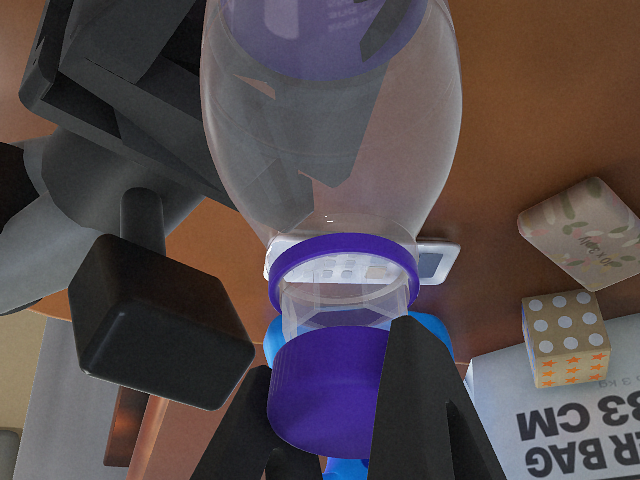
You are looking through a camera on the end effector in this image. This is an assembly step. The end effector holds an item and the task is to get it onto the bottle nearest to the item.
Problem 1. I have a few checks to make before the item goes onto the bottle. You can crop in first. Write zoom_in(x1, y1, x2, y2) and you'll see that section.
zoom_in(220, 200, 500, 480)
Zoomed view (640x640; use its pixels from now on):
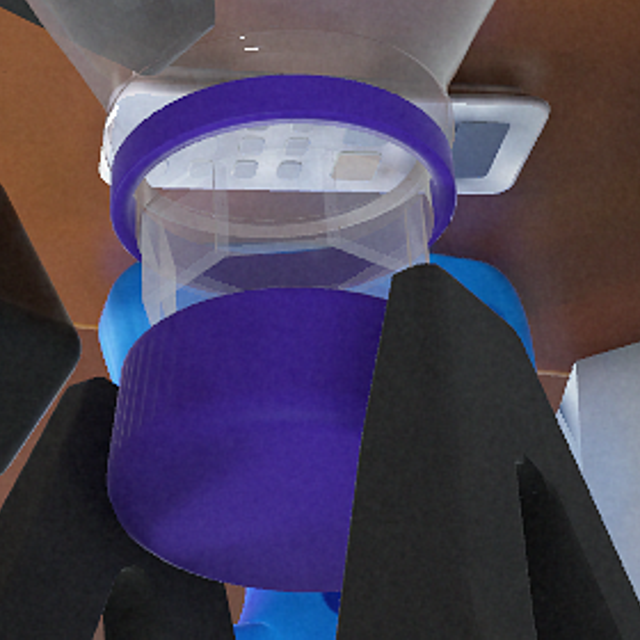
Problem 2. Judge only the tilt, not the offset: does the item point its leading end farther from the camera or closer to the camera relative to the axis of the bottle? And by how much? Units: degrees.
5 degrees farther
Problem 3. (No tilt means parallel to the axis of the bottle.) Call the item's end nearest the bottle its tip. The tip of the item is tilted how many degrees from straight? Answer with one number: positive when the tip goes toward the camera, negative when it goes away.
-5°
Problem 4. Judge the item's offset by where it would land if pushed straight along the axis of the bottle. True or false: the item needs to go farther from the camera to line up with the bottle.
False
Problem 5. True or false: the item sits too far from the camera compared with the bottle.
True
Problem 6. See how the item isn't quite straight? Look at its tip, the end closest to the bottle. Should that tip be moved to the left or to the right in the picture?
Left
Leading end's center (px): (302, 388)
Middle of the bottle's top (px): (291, 316)
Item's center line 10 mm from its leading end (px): (300, 500)
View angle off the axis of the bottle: 62 degrees
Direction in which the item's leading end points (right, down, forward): [0.04, -0.75, 0.66]
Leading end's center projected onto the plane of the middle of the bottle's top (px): (298, 341)
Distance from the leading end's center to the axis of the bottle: 4 mm
